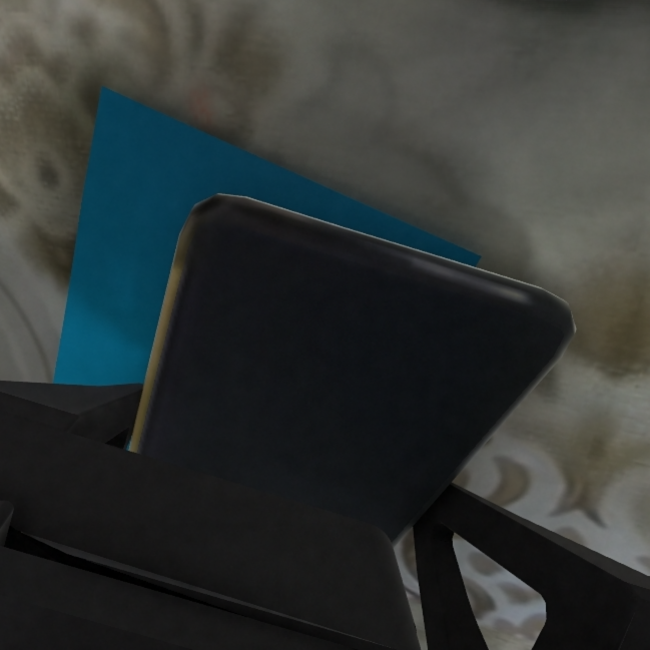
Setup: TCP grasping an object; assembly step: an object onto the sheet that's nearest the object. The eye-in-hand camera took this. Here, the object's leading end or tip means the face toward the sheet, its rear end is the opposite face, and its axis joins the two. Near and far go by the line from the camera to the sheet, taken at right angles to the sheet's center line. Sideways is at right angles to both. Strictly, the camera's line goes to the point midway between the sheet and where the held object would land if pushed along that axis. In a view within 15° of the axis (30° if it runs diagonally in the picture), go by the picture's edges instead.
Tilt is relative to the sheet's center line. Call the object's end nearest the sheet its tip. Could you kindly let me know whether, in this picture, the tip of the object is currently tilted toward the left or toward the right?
The tip is tilted toward the left.
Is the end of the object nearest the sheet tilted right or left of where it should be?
left
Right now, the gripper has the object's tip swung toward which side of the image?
Left
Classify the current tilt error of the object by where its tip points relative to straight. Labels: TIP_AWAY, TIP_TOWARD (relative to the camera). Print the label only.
TIP_TOWARD
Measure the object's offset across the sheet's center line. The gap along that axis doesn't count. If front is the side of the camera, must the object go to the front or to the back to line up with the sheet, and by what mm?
To the front, 2.5 mm.
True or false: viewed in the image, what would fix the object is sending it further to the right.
False
